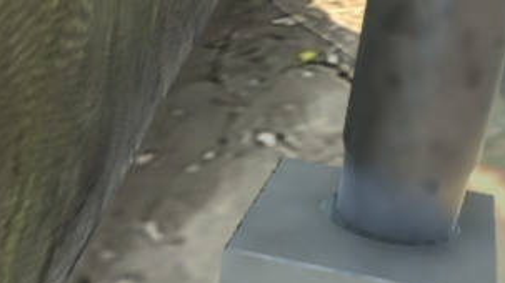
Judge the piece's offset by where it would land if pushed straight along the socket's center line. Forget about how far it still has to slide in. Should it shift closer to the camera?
No
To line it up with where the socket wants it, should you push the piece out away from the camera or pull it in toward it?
Push out
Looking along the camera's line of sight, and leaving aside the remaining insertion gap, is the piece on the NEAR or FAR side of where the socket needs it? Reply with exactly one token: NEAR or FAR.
NEAR
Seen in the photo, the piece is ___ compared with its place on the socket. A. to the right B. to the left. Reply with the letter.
A
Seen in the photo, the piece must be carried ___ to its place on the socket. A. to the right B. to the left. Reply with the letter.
B
